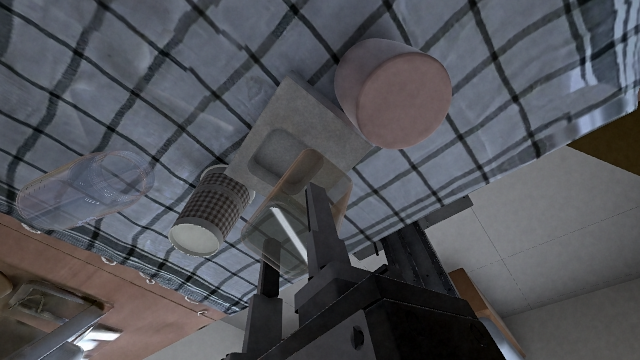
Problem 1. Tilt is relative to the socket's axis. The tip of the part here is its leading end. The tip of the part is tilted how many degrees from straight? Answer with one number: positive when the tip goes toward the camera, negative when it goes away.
-6°
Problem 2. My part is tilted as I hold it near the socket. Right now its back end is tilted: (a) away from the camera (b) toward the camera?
b
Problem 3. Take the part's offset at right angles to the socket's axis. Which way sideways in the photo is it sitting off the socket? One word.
right
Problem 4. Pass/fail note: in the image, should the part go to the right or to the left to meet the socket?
To the left
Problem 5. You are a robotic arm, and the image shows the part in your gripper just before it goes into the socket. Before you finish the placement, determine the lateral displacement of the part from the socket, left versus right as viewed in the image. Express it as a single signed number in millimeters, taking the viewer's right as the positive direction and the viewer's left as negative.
+34.1 mm
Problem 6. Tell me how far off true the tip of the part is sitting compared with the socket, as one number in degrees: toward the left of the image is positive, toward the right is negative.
-13°
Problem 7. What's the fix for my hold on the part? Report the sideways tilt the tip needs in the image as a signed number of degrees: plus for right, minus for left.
-13°
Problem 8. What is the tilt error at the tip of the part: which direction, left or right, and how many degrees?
Right, 13°
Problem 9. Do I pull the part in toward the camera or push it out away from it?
Pull it in toward the camera, 12.5 mm.
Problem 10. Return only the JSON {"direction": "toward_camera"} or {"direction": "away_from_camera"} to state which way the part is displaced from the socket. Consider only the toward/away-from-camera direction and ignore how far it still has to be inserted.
{"direction": "away_from_camera"}
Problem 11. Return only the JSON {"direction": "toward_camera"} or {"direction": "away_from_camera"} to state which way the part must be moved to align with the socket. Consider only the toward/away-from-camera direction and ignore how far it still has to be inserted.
{"direction": "toward_camera"}
